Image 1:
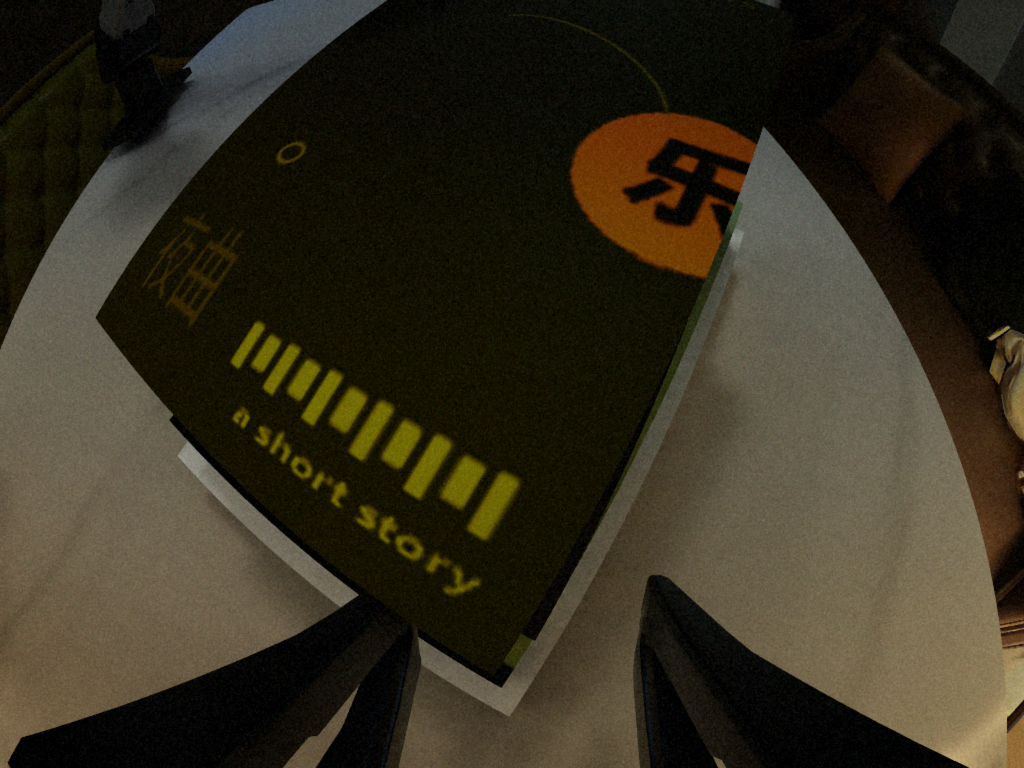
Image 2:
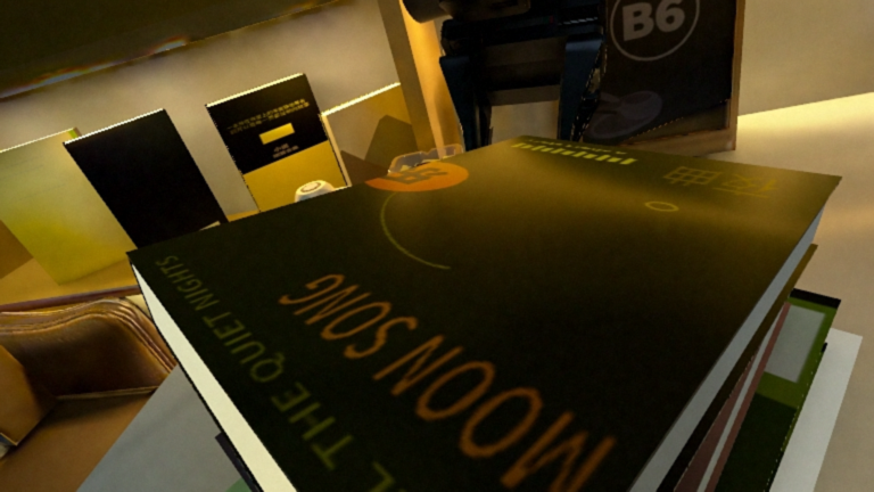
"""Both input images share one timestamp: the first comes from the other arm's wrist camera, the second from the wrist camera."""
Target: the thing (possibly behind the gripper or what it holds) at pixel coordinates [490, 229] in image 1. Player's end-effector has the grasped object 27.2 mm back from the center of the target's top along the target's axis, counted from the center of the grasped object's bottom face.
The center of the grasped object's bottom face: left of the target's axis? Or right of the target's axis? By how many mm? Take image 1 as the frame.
left, 2.1 mm

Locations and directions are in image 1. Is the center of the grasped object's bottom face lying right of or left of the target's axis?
left

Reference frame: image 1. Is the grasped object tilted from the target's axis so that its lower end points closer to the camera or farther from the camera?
farther

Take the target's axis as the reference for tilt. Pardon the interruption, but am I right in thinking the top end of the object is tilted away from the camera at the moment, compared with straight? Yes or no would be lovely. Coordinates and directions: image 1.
No

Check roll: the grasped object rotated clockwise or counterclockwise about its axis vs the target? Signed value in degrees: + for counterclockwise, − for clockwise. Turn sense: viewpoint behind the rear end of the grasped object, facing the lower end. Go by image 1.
-2

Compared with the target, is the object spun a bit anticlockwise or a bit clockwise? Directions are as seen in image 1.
clockwise

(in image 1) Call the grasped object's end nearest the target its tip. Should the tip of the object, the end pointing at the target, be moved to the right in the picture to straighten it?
No
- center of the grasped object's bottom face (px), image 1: [481, 168]
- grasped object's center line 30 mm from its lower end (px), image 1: [460, 94]
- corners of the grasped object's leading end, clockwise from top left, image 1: [471, 6], [779, 77], [518, 636], [157, 353]
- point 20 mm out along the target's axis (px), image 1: [488, 185]
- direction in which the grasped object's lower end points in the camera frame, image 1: [0.14, 0.33, 0.94]
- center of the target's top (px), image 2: [519, 336]
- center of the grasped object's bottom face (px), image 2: [514, 285]
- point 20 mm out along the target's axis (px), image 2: [512, 300]
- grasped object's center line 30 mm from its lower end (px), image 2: [516, 213]
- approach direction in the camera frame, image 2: [0.24, 0.82, 0.52]
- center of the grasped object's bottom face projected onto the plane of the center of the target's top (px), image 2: [524, 336]
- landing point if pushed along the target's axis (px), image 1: [484, 230]
